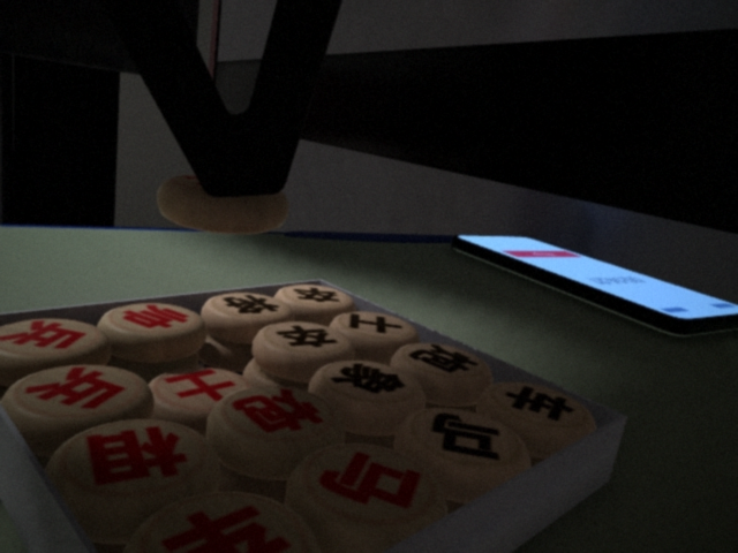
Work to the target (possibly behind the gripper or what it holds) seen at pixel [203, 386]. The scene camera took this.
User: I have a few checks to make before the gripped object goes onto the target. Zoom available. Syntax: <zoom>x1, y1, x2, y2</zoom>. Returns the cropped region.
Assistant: <zoom>30, 160, 360, 490</zoom>
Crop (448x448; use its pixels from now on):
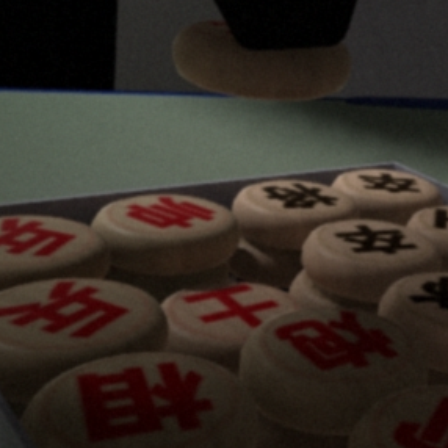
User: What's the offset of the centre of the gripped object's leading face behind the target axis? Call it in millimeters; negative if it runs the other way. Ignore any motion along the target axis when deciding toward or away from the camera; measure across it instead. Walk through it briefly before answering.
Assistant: Leading end at (262, 83), target at (235, 307)
Gap along the axis ≈ 39.6 mm
Pushed straight on, it lands at (243, 314)
Its miss has a component of 6.8 px toward the viewer
Scale that way ≈ 2.7 px/mm
Offset = 6.8 / 2.7 = 2.5 mm
Final answer: -2.5
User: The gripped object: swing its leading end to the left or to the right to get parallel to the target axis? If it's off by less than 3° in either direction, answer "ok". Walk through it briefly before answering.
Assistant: Leading end at (262, 83)
10 mm back along its center line: (267, 19)
If it were straight, that would be at (267, 19)
The difference has a component of 0.6 px to the left
At about 6.77 px/mm, that's 0.6 / 6.77 = 0.1 mm
Its upper end leans asin(0.1 / 10) = 1° that way, so its leading end points to the right
Final answer: ok
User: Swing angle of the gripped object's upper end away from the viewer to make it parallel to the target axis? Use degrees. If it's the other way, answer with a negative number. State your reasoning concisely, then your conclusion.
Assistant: Leading end at (262, 83)
10 mm back along its center line: (267, 19)
If it were straight, that would be at (267, 19)
The difference has a component of 0.2 px toward the viewer
At about 0.79 px/mm, that's 0.2 / 0.79 = 0.3 mm
Its upper end leans asin(0.3 / 10) = 2° that way, so its leading end points away from the viewer
Final answer: +2
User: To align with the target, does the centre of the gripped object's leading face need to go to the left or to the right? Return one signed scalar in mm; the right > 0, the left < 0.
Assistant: -1.4
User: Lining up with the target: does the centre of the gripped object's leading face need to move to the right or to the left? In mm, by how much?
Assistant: left, 1.4 mm
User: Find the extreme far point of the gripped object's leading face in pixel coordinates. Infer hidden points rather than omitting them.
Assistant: (263, 67)
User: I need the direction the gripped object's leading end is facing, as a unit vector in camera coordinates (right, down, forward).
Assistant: [-0.14, 0.95, 0.27]
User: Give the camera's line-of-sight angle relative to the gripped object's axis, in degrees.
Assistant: 78°
